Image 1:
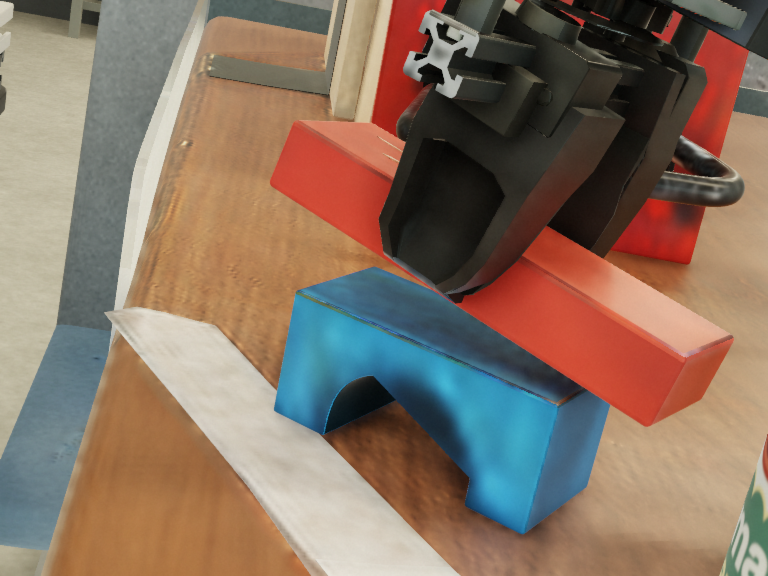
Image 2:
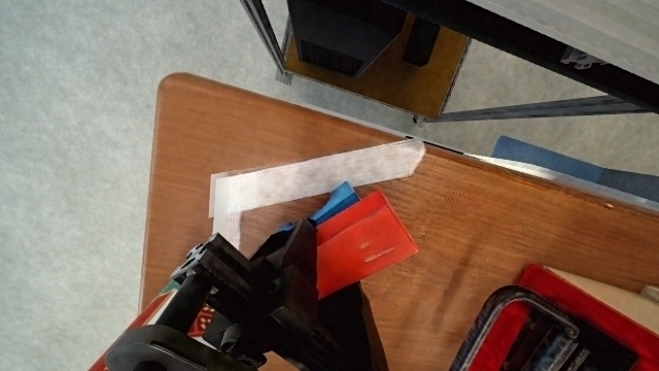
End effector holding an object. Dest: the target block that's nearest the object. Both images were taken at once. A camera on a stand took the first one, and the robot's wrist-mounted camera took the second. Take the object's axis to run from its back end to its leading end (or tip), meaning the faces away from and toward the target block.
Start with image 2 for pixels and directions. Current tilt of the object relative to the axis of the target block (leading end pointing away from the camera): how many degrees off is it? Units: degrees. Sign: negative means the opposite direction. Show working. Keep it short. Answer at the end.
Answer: Leading end at [318, 253]
10 mm back along its center line: [317, 268]
If it were straight, that would be at [318, 265]
The difference has a component of 3.2 px farther from the camera
At about 1.86 px/mm, that's 3.2 / 1.86 = 1.7 mm
Its back end leans asin(1.7 / 10) = 10° that way, so its leading end points closer to the camera
Answer: -10
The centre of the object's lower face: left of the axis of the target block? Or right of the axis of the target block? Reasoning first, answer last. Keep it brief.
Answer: Leading end at [318, 253], target block at [325, 243]
Gap along the axis ≈ 9.8 mm
Pushed straight on, it lands at [317, 243]
Its miss has a component of 8.1 px left
Scale that way ≈ 1.8 px/mm
Offset = 8.1 / 1.8 = 4.5 mm
Answer: left
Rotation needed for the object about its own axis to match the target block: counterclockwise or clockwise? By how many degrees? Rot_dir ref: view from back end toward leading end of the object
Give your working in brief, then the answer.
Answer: Across its leading end, its midline runs from [255, 288] to [394, 210]
Matched to the target block, that would run from [255, 288] to [394, 209]
So it's rolled about 1° clockwise
Answer: counterclockwise, 1°
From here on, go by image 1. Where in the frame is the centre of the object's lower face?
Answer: [477, 290]
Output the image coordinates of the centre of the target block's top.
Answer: [457, 327]
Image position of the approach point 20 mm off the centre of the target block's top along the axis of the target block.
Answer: [479, 232]
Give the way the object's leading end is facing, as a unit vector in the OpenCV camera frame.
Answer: [-0.39, 0.86, 0.33]
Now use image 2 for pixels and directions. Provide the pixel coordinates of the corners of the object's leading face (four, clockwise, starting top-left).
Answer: [236, 273], [379, 188], [408, 231], [272, 302]
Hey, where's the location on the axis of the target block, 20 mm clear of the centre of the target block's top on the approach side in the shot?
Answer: [328, 264]
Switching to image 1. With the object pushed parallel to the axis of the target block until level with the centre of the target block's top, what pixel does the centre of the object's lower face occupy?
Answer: [466, 337]
